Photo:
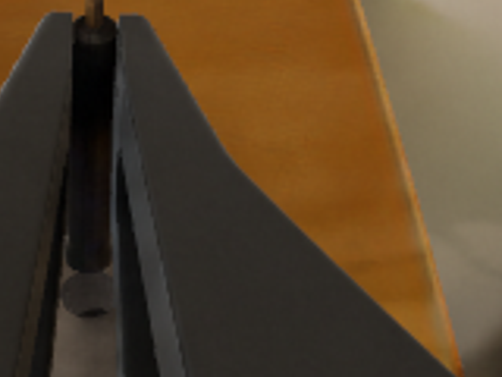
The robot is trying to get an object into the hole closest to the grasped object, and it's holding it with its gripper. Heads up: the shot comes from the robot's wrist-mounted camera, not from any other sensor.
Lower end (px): (88, 257)
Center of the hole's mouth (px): (89, 293)
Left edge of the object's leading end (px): (63, 259)
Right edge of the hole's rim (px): (118, 288)
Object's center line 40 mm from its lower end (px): (92, 65)
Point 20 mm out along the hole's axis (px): (77, 225)
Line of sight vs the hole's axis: 29°
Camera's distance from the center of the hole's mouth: 14.8 cm
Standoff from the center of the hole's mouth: 7.0 mm
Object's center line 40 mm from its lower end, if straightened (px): (61, 84)
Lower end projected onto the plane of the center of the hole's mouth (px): (92, 279)
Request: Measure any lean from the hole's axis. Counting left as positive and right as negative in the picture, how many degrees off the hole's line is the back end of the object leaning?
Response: -6°
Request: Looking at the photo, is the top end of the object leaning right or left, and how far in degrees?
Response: Right, 6°
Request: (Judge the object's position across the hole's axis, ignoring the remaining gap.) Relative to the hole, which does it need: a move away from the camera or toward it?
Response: toward
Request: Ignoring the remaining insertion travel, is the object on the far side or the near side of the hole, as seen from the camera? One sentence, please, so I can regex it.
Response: It is on the far side.
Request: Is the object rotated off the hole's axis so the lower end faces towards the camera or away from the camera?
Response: Towards
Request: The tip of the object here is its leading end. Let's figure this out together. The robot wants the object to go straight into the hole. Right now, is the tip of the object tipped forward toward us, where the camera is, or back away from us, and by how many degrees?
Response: Forward toward us, 4 degrees.
